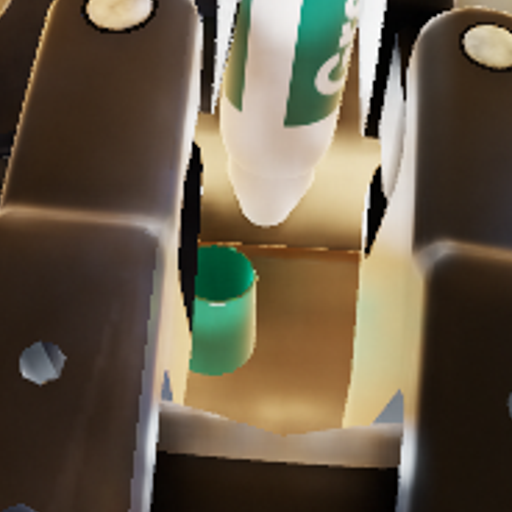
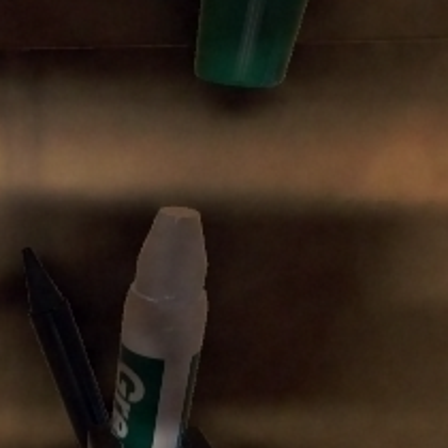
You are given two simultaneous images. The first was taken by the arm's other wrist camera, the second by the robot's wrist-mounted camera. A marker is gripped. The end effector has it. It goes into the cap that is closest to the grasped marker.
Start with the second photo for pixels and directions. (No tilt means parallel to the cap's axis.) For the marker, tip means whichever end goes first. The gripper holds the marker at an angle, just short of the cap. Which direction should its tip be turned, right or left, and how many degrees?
Right, 2 degrees
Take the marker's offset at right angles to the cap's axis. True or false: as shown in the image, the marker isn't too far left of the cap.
False
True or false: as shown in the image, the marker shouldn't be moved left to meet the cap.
True
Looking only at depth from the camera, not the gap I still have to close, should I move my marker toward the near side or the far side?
Toward the far side.
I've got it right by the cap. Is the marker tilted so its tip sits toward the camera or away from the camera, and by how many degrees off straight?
Tip away from the camera, 6°
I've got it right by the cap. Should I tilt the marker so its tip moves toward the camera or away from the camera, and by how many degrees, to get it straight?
Tip toward the camera, 6°
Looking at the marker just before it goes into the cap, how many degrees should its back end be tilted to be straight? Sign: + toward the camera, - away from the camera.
-6°
